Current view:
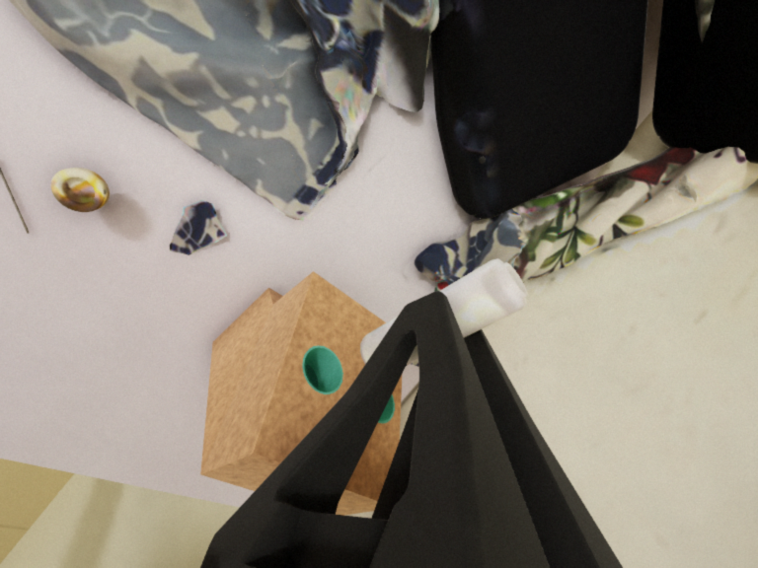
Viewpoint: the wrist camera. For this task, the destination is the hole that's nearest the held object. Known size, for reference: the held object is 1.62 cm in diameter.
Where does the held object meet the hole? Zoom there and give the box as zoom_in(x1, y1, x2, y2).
zoom_in(290, 210, 550, 470)
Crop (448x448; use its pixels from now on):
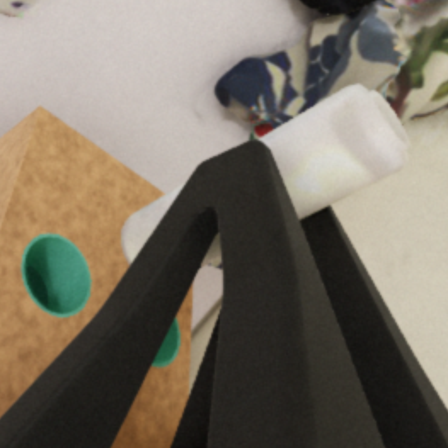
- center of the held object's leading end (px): (141, 252)
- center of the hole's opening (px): (57, 274)
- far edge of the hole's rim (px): (83, 261)
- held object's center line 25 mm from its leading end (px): (232, 203)
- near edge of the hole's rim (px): (29, 288)
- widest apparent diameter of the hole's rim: 80 px
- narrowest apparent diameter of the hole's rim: 60 px
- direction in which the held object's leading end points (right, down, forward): [-0.71, 0.49, 0.51]
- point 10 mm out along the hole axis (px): (84, 259)
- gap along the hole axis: 27 mm
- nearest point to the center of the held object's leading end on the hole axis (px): (133, 233)
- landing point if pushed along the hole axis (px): (64, 291)

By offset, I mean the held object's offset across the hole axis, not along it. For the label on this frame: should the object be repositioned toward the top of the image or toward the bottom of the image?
Top

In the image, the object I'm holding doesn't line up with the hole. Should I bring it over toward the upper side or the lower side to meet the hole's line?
upper

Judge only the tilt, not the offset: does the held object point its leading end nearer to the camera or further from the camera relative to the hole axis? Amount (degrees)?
nearer, 2°

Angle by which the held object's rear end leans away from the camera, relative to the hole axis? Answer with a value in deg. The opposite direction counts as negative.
2

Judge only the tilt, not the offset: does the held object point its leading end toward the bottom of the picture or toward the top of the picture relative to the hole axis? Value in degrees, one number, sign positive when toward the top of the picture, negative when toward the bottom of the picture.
-1
